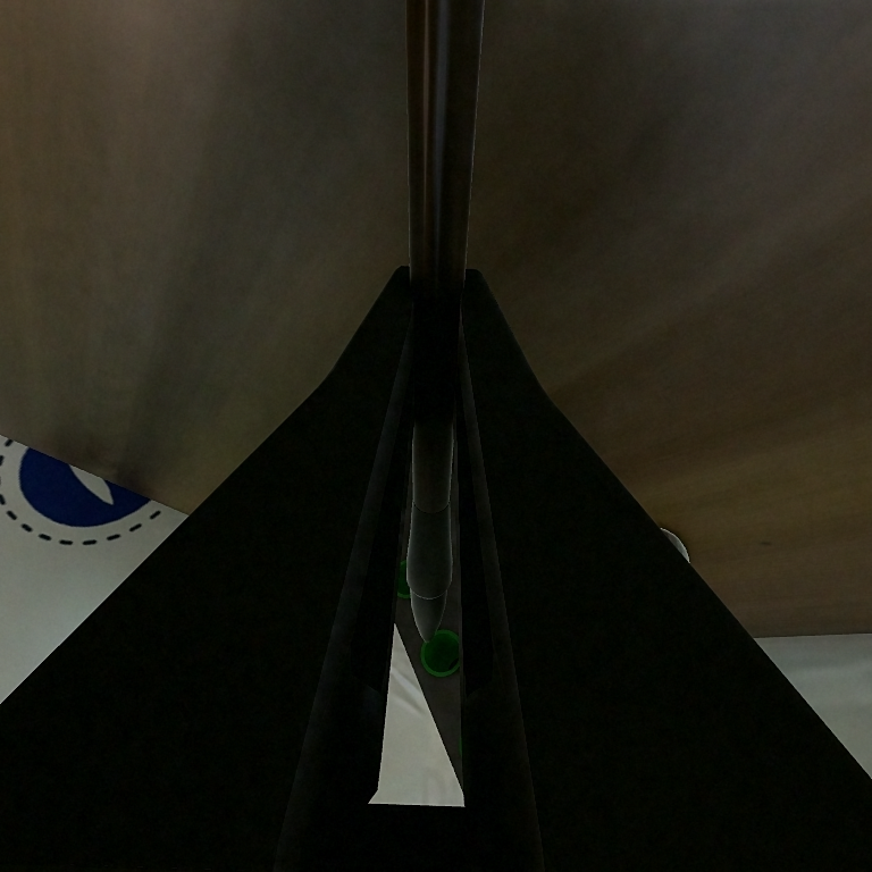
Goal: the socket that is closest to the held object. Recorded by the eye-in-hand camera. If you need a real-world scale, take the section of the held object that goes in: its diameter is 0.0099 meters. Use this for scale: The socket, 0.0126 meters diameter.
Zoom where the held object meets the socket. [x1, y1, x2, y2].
[340, 580, 480, 720]
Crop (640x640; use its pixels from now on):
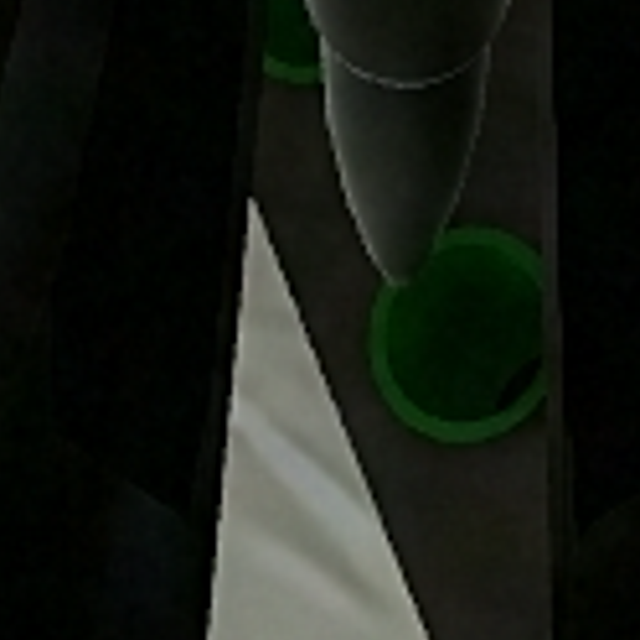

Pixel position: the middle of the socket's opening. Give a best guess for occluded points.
(465, 331)

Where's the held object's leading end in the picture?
(399, 277)

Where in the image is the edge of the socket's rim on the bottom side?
(466, 423)

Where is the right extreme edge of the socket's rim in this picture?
(548, 325)

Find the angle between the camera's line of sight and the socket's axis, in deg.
21

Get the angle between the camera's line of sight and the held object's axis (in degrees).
23

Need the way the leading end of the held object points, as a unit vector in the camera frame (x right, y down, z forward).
[-0.02, 0.70, 0.71]

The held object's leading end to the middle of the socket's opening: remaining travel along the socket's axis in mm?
16.0 mm

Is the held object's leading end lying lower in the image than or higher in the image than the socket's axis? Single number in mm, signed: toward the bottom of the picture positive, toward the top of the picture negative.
0.4

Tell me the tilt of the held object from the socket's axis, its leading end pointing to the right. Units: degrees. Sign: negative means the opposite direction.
-17

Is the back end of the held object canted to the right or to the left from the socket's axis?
Right

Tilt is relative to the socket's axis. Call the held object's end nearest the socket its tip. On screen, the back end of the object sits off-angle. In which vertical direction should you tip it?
Down
